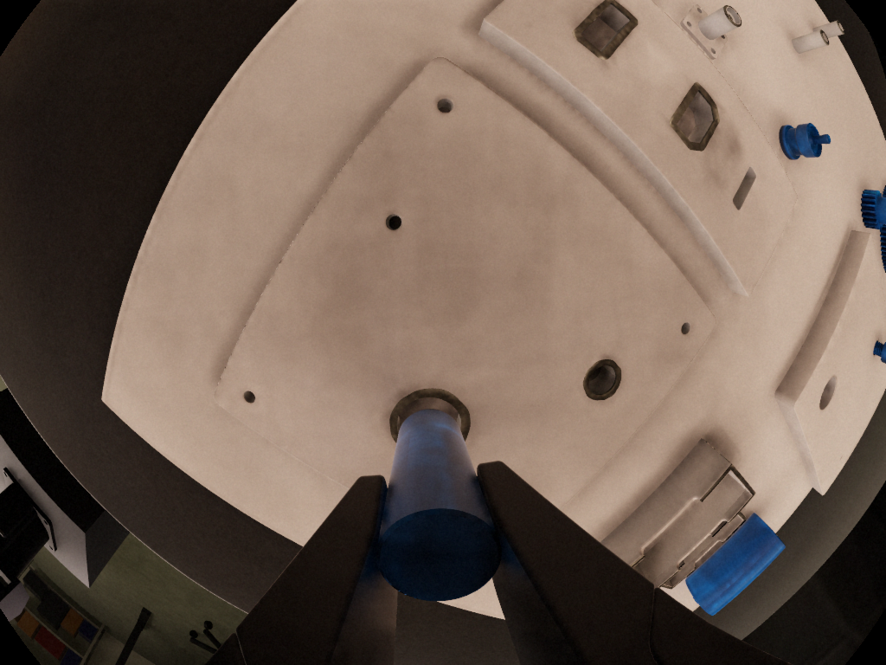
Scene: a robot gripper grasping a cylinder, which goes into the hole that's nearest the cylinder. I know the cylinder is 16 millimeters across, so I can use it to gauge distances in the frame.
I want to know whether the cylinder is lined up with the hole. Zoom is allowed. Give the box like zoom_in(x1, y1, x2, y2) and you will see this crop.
zoom_in(280, 290, 630, 640)
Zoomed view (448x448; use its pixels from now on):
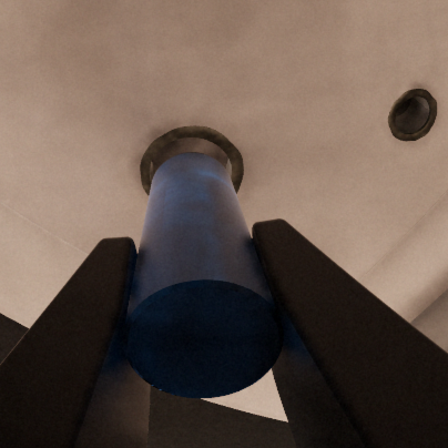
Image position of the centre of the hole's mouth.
(190, 174)
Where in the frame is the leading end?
(191, 190)
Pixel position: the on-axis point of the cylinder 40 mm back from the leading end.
(200, 301)
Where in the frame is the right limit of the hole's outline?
(232, 171)
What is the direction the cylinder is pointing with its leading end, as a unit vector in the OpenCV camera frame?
[-0.06, -0.04, 1.00]
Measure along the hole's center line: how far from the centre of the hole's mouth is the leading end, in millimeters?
6.0 mm
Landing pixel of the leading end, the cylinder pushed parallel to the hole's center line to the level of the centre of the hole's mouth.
(191, 174)
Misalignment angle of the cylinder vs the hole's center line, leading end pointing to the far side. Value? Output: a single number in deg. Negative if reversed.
14
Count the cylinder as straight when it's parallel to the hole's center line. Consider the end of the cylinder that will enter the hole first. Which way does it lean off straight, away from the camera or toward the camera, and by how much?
Away from the camera, 14°
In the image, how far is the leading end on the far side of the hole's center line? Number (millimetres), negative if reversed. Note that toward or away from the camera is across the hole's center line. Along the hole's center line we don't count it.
0.1
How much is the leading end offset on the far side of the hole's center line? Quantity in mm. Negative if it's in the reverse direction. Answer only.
0.1
